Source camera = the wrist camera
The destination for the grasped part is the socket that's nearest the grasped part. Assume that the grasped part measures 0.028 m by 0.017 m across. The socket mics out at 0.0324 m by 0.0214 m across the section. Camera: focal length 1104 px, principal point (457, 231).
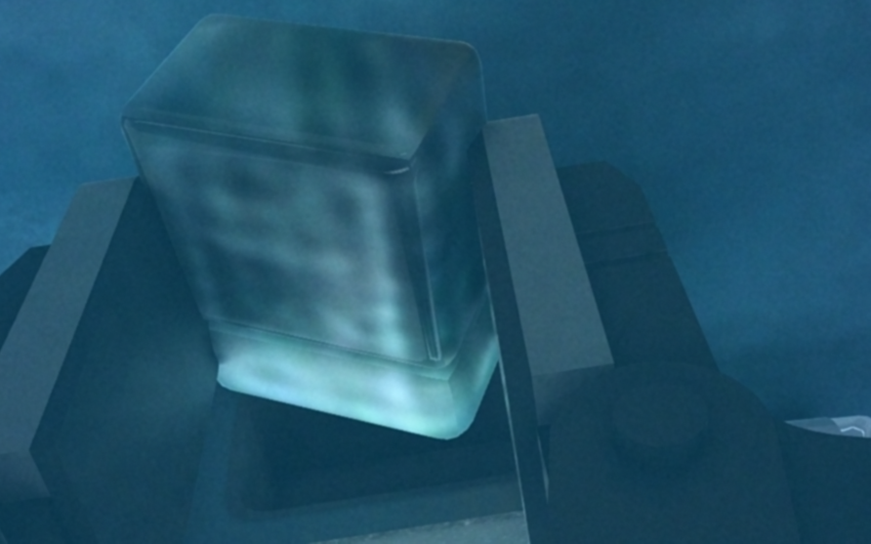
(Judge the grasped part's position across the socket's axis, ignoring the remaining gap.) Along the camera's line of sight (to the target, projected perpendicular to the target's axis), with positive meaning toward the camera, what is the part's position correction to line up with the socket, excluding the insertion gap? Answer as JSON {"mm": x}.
{"mm": -7.8}

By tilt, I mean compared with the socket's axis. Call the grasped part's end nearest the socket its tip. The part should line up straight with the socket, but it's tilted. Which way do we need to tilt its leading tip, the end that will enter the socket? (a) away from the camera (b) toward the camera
b

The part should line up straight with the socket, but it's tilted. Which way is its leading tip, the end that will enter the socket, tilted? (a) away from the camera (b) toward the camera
a

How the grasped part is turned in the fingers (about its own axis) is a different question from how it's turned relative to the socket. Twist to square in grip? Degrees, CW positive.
-24°

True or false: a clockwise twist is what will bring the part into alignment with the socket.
False
